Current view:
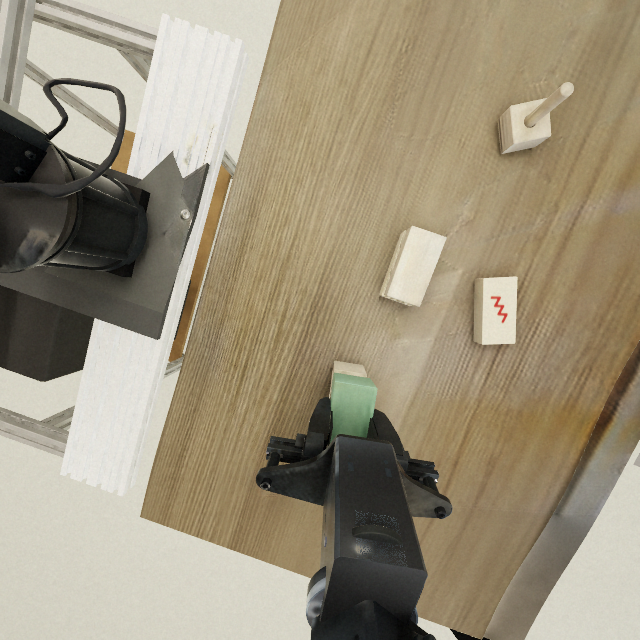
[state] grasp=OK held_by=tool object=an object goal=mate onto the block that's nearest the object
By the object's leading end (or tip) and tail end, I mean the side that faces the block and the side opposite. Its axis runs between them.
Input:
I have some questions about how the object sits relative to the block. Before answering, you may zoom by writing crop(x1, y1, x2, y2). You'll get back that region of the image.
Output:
crop(290, 330, 430, 470)
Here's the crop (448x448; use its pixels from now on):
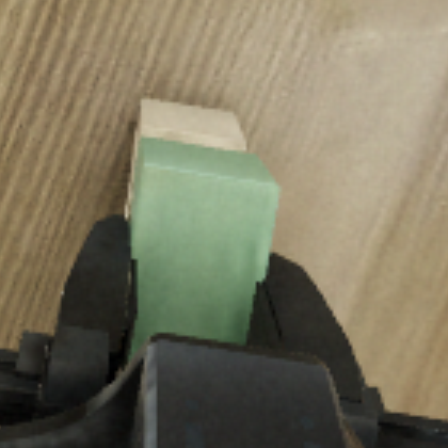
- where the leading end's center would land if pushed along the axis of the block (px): (176, 223)
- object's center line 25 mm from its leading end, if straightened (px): (185, 313)
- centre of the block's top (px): (176, 238)
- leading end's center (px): (179, 260)
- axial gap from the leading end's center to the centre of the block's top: 2.2 cm

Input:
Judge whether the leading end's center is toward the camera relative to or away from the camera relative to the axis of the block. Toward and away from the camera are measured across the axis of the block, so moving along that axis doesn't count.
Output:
toward

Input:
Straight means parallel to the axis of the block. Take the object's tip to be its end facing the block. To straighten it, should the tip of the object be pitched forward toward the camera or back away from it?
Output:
The tip should be pitched forward toward the camera.
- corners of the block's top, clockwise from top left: (140, 124), (248, 141), (211, 349), (107, 331)
